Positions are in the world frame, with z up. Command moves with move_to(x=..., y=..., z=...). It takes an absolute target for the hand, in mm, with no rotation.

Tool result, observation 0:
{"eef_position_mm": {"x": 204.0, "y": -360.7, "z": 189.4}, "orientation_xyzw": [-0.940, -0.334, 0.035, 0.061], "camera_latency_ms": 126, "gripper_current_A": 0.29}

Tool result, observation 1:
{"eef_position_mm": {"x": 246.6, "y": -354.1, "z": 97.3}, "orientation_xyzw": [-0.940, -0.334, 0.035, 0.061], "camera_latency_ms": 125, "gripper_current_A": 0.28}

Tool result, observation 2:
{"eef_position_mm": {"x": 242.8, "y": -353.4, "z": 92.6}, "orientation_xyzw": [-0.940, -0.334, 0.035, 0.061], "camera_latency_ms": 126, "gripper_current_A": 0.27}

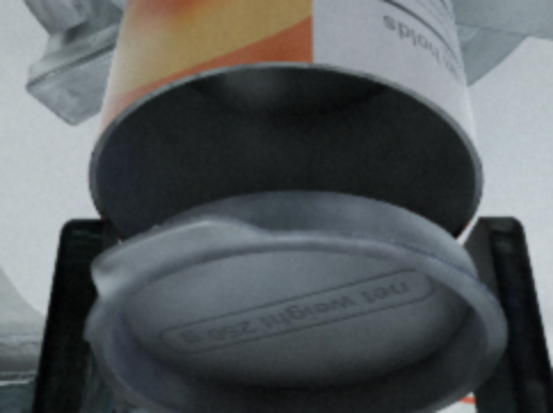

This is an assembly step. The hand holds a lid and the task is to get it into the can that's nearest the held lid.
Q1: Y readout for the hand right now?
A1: -353.4

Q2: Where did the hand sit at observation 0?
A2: {"x": 204.0, "y": -360.7, "z": 189.4}

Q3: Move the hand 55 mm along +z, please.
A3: move_to(x=242.8, y=-353.4, z=147.6)

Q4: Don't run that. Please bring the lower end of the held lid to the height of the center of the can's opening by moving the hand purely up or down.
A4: move_to(x=242.8, y=-353.4, z=78.6)
